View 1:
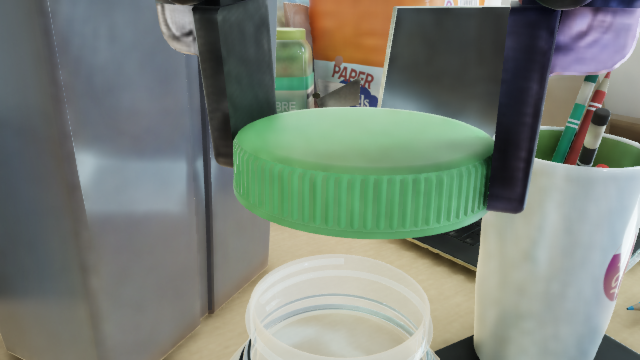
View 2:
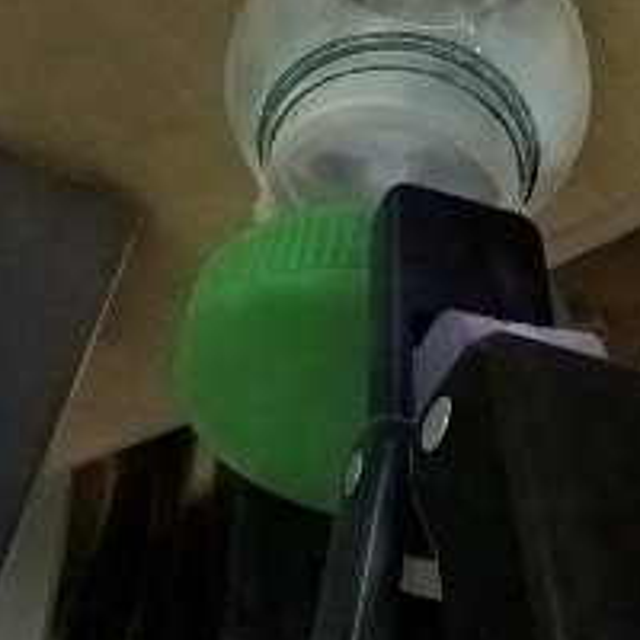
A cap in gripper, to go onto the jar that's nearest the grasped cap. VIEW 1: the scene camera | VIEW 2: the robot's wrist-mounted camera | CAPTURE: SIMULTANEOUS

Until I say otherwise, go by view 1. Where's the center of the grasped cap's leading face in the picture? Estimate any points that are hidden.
(361, 181)

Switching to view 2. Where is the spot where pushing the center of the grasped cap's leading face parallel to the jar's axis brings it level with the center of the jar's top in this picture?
(400, 211)

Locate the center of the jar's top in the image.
(385, 229)

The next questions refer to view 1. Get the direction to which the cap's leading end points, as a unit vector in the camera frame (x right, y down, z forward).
[-0.01, 0.94, 0.34]

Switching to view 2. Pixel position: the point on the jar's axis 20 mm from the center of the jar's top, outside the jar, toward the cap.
(373, 307)

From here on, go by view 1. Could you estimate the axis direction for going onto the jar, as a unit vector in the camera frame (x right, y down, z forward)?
[-0.01, 0.93, 0.36]

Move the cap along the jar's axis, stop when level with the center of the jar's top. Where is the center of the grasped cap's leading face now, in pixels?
(356, 304)

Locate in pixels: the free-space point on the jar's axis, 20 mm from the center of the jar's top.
(341, 230)

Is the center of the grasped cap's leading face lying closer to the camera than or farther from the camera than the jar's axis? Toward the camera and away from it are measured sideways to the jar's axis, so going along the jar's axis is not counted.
Closer

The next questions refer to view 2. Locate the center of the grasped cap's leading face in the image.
(379, 355)

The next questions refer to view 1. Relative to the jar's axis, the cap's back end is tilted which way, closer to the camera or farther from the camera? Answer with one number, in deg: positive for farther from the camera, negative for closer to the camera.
+0.8

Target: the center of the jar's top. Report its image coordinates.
(339, 297)

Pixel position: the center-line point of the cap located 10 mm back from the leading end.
(363, 140)

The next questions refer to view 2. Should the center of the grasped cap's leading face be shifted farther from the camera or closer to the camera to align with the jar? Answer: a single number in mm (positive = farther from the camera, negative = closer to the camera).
+4.7

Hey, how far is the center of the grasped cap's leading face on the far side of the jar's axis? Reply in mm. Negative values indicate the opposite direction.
-4.7
